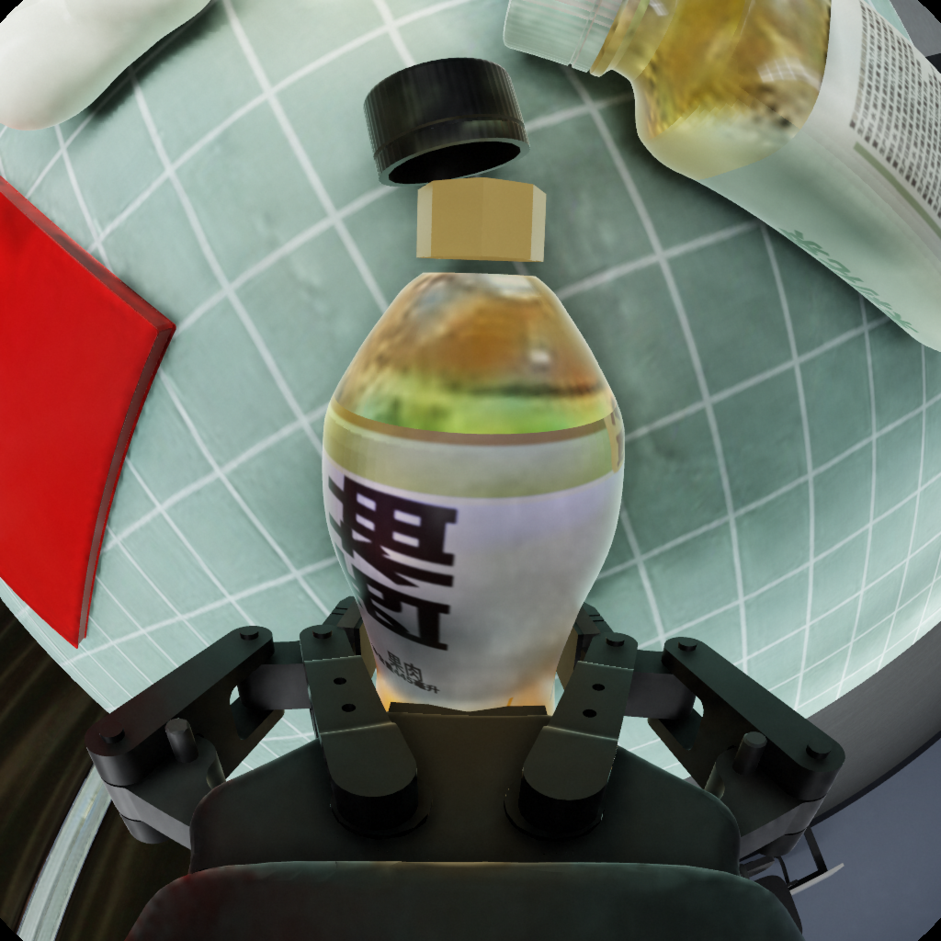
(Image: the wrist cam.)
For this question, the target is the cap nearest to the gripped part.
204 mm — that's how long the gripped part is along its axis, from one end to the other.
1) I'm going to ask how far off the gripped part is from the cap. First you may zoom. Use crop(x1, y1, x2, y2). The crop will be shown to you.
crop(280, 50, 780, 550)
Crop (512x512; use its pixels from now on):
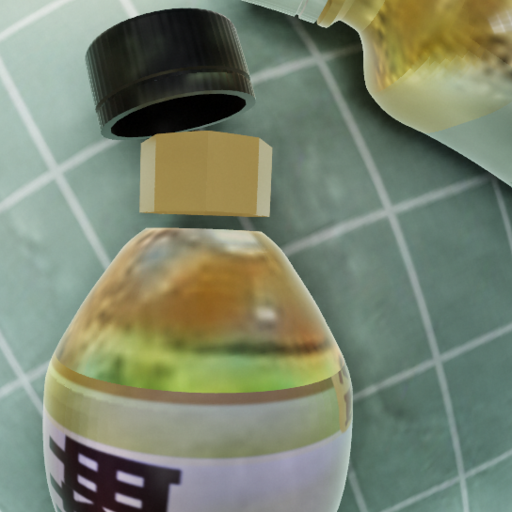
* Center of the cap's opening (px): (178, 116)
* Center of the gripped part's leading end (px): (206, 143)
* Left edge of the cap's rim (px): (112, 133)
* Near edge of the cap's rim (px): (172, 98)
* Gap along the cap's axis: 6.9 mm
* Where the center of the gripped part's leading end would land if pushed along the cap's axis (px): (199, 112)
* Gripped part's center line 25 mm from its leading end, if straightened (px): (233, 262)
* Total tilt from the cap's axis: 14 degrees
